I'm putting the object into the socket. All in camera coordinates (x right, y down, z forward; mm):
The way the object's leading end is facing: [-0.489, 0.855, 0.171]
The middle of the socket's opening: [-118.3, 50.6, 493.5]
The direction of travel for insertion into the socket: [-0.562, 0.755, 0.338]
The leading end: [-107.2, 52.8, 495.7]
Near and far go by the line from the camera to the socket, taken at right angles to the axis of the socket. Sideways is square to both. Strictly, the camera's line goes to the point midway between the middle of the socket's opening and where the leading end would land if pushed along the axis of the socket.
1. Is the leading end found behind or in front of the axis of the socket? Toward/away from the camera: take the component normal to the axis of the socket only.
Behind
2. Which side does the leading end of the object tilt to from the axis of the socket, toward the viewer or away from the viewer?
Toward
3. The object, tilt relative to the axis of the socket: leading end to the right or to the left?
Right
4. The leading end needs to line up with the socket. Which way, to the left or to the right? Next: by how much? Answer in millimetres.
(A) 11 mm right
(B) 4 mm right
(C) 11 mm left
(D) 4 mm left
C
